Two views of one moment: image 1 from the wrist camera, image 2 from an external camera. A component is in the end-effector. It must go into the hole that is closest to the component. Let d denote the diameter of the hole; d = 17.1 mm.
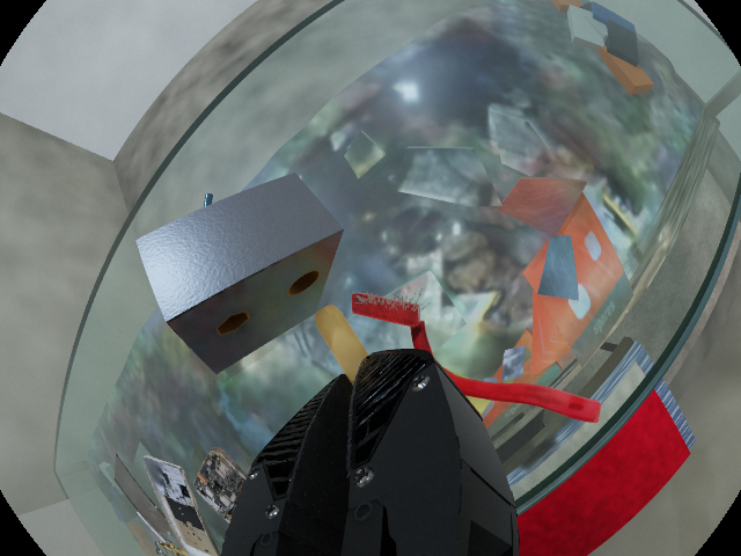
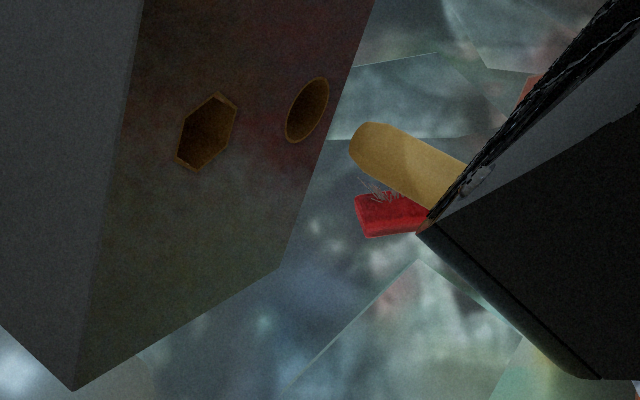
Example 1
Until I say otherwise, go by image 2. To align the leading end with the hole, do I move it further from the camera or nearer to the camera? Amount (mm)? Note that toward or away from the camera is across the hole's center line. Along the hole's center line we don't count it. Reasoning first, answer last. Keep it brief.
Image 2: leading end at (361, 139), hole at (307, 110)
Image 1: leading end at (324, 311), hole at (303, 283)
Let g be the gap along the axis, d the offset away from image 2's camera, and s the offset downward in image 2
s ≈ 0.0 mm
In image 2 it looks 14.9 mm out along the axis: 0.9 g + 0.44 d = 14.9
In image 1 it looks -0.2 mm across the axis (right is positive): 0.75 d - 0.66 s = -0.2
Solving: g = 16.7 mm, d = -0.3 mm
Answer: 0.3 mm further

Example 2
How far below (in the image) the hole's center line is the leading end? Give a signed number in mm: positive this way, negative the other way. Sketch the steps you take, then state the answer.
Leading end at (361, 139), hole at (307, 110)
Gap along the axis ≈ 16.7 mm
Pushed straight in, it lands at (307, 110)
Its miss has a component of 0.1 px toward the top of the picture
Scale that way ≈ 3.96 px/mm
Offset = 0.1 / 3.96 = 0.0 mm
Answer: 0.0

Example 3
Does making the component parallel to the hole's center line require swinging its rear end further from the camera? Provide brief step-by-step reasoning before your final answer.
Leading end at (361, 139)
20 mm back along its center line: (430, 177)
If it were straight, that would be at (432, 178)
The difference has a component of 2.3 px nearer to the camera
At about 0.91 px/mm, that's 2.3 / 0.91 = 2.5 mm
Its rear end leans asin(2.5 / 20) = 7° that way, so its leading end points further from the camera
Answer: Yes
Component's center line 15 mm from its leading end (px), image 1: (341, 338)
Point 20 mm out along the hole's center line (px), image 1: (328, 316)
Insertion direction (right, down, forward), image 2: [-0.80, -0.49, 0.35]
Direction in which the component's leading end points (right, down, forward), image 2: [-0.75, -0.48, 0.47]
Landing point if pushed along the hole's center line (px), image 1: (303, 283)

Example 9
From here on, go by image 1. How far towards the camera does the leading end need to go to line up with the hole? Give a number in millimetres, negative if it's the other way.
-0.2

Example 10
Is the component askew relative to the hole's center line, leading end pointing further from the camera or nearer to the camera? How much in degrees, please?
5 degrees further
